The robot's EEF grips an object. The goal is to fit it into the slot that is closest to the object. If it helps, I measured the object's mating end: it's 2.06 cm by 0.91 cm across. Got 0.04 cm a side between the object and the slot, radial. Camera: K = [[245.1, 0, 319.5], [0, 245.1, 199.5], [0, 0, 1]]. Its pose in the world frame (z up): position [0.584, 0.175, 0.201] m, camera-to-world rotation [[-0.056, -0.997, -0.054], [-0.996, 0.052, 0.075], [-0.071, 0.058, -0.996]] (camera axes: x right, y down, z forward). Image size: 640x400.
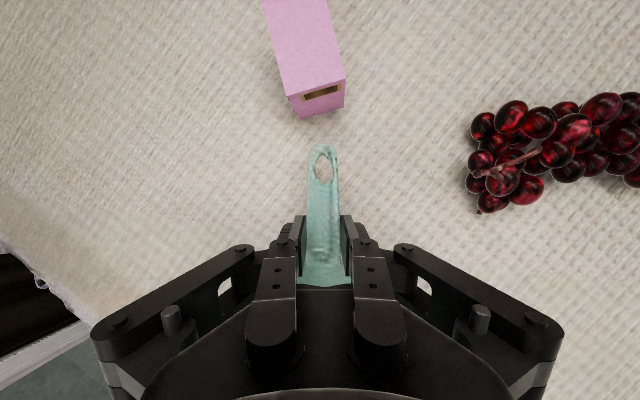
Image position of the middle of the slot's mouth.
[320, 92]

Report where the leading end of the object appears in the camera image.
[322, 143]

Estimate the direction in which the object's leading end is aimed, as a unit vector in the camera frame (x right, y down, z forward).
[-0.01, -1.00, -0.04]

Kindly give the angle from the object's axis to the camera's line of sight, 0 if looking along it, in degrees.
79°

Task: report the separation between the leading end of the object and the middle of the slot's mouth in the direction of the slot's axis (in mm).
30.6 mm

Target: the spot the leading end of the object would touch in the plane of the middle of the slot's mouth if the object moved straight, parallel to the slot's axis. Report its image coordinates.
[310, 97]

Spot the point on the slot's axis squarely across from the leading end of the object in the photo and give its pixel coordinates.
[333, 140]

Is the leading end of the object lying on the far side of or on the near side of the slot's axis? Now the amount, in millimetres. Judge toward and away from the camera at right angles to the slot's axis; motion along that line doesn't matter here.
Far side, 1.8 mm

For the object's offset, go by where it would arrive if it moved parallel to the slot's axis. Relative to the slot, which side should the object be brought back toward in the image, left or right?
Right

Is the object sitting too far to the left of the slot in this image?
Yes

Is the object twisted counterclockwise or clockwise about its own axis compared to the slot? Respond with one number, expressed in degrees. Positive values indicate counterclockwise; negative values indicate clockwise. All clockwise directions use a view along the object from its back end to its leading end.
-4

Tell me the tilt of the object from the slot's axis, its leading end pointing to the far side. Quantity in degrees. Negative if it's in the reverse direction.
1

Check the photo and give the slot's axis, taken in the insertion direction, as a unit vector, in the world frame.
[0.98, 0.20, 0.00]

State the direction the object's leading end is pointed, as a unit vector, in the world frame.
[1.00, -0.04, -0.02]

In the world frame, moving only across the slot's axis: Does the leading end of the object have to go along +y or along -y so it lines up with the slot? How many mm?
-y, 7.0 mm

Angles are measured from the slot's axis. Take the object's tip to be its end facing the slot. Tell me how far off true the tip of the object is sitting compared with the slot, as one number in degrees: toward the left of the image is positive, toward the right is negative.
-14°
